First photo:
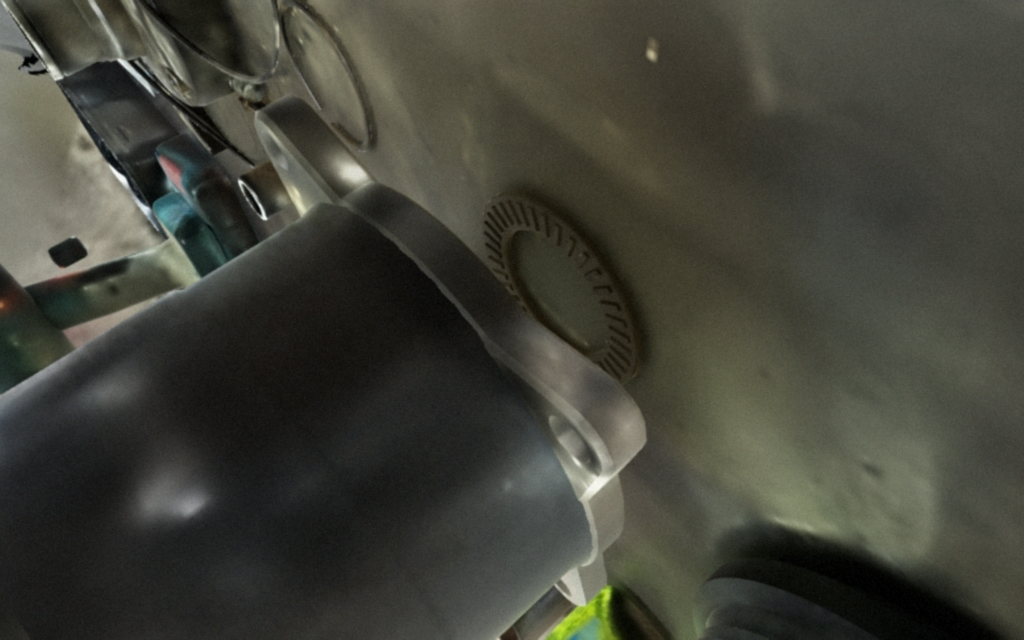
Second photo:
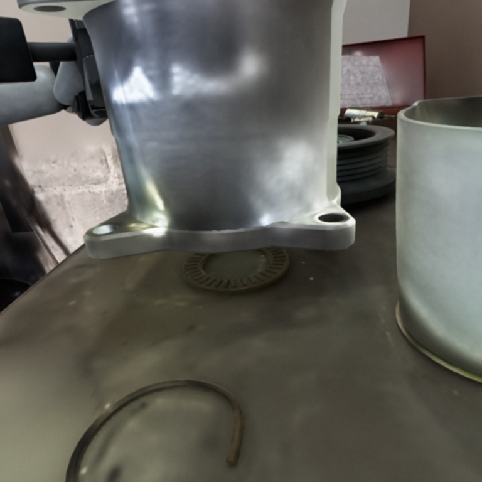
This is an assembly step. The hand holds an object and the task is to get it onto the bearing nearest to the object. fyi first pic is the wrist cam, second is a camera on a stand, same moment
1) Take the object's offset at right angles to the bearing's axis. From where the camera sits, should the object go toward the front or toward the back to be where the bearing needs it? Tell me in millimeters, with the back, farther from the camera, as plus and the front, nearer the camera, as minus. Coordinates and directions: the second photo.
+1.6 mm

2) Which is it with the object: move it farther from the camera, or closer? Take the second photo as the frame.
Move it farther from the camera, 1.6 mm.

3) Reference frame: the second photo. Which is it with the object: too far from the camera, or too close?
Too close to the camera, 1.6 mm.

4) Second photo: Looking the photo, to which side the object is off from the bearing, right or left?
Right

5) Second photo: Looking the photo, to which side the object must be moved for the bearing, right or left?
Left
